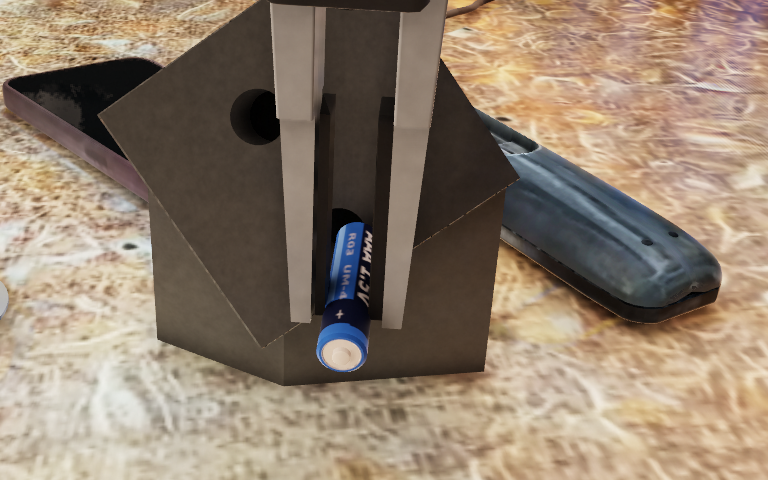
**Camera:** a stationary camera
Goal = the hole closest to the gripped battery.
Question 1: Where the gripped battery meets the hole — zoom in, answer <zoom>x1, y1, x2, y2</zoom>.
<zoom>250, 160, 440, 350</zoom>
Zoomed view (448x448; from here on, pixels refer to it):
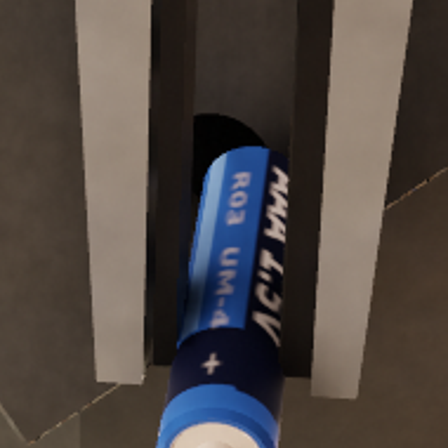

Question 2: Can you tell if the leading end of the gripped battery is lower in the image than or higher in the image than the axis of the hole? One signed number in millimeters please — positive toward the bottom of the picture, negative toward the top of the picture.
0.3

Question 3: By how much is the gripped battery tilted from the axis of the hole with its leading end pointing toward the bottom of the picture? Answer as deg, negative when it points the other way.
-26.1

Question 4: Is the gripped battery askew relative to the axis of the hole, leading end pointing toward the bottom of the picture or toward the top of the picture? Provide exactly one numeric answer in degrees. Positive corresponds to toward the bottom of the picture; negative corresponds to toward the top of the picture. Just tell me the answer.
-26.1
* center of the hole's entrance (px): (209, 178)
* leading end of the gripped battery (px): (255, 184)
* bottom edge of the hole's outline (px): (210, 243)
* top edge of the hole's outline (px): (209, 113)
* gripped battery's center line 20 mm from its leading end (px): (238, 305)
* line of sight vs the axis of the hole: 9.1°
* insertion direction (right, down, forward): [0.05, -0.13, 0.99]
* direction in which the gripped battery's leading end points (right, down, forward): [0.06, -0.56, 0.83]
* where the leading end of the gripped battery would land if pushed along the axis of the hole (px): (257, 181)
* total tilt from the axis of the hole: 26.2°
